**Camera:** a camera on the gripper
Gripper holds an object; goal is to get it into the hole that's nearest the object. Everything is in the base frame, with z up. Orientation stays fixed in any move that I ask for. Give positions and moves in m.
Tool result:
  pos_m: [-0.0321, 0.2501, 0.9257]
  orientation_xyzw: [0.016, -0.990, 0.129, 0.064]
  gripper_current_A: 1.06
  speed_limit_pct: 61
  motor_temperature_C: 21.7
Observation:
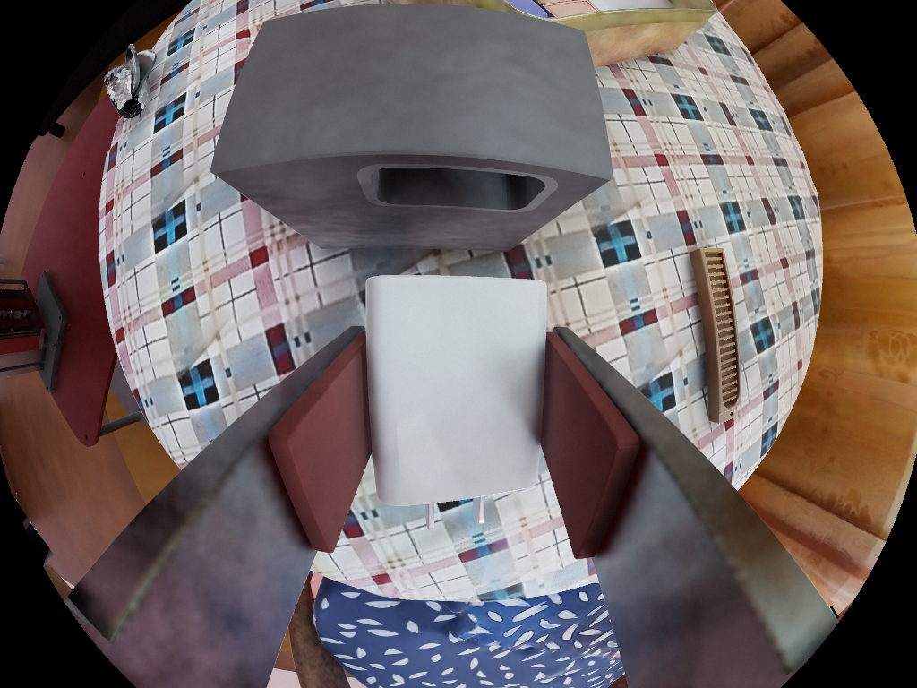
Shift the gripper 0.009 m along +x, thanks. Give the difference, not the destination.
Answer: [0.0090, 0.0000, 0.0000]
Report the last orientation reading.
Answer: [0.016, -0.990, 0.129, 0.064]
